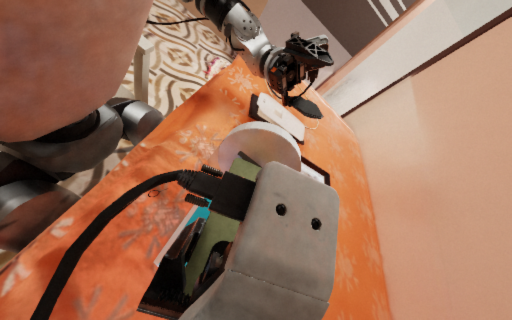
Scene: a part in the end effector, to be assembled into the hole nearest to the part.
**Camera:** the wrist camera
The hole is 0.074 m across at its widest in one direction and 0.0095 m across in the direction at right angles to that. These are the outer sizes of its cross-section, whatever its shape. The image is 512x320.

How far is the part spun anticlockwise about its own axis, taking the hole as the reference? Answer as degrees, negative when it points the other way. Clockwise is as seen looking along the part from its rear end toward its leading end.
15
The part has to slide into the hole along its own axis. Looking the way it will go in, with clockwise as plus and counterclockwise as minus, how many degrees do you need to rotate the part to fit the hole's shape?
+15°
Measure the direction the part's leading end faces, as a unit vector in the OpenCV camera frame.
[0.24, -0.73, 0.65]
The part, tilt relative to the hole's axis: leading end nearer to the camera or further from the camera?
nearer
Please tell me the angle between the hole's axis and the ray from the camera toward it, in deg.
41°
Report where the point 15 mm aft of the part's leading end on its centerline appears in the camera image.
(255, 175)
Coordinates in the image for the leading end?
(257, 167)
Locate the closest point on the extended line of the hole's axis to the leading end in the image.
(257, 169)
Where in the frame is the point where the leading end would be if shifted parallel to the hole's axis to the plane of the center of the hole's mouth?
(258, 165)
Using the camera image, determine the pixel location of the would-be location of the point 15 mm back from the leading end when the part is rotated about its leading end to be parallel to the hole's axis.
(255, 174)
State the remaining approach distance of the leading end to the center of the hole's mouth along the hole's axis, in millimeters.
6 mm
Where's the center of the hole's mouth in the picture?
(257, 166)
